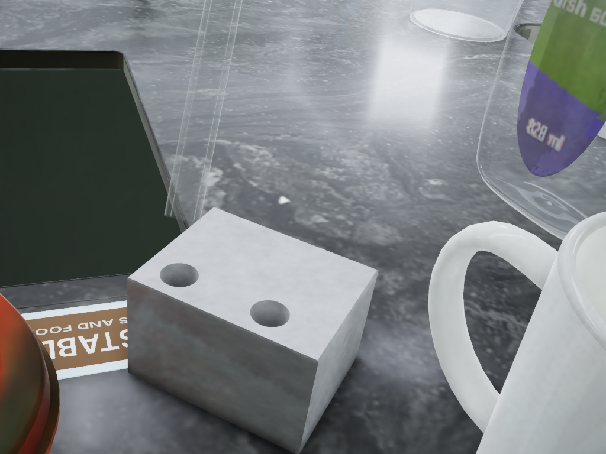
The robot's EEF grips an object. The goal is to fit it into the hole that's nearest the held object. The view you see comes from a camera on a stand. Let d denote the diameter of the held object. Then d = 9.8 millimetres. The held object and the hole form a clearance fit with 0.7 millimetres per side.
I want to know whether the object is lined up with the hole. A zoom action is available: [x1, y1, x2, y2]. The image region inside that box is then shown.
[0, 60, 280, 340]
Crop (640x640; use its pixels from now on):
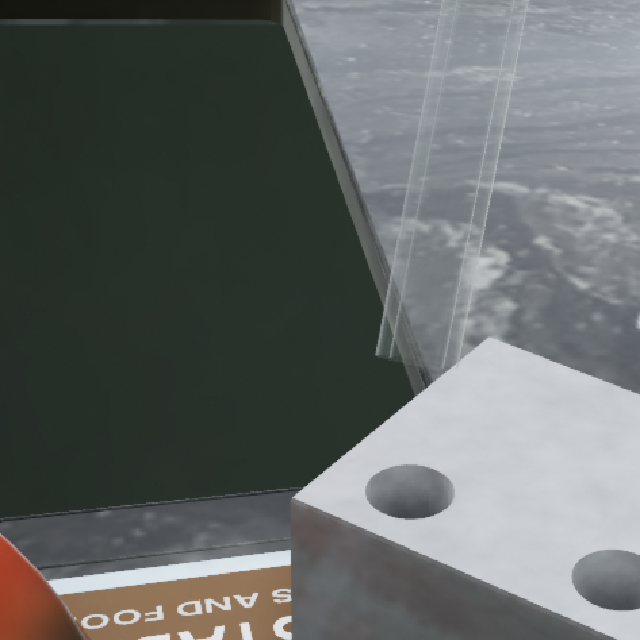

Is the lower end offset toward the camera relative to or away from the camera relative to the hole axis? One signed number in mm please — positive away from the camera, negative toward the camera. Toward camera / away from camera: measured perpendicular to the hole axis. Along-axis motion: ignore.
0.2

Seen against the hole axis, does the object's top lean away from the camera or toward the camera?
Away

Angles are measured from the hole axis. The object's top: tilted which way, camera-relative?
Away from the camera.

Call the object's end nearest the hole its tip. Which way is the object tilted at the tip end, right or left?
Left
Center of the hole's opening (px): (410,491)
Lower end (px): (416,362)
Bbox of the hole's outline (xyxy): [365, 464, 454, 519]
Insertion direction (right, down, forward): [-0.14, 0.82, 0.55]
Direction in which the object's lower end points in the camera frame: [-0.20, 0.98, 0.05]
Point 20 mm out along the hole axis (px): (416,361)

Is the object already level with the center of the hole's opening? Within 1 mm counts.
No
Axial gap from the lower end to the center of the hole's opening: 19.6 mm
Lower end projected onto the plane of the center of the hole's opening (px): (410,490)
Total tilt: 30°
